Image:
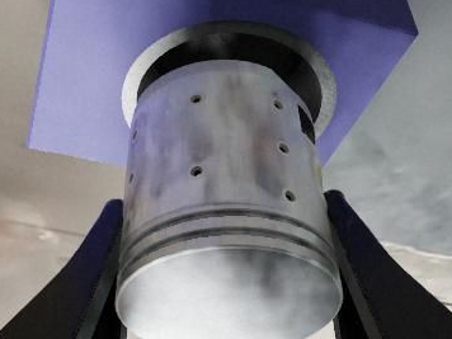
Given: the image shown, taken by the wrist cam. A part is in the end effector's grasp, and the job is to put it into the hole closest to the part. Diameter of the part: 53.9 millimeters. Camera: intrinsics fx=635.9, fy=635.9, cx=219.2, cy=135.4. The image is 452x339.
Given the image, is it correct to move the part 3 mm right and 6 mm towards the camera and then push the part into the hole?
Yes. It's already straight, so go ahead.
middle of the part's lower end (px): (221, 128)
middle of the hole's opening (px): (229, 106)
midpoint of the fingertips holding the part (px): (225, 208)
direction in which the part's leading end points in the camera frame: [-0.03, -0.74, 0.68]
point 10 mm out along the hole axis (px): (230, 130)
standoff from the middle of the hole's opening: 4 mm
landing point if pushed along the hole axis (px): (221, 119)
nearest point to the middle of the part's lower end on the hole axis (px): (229, 115)
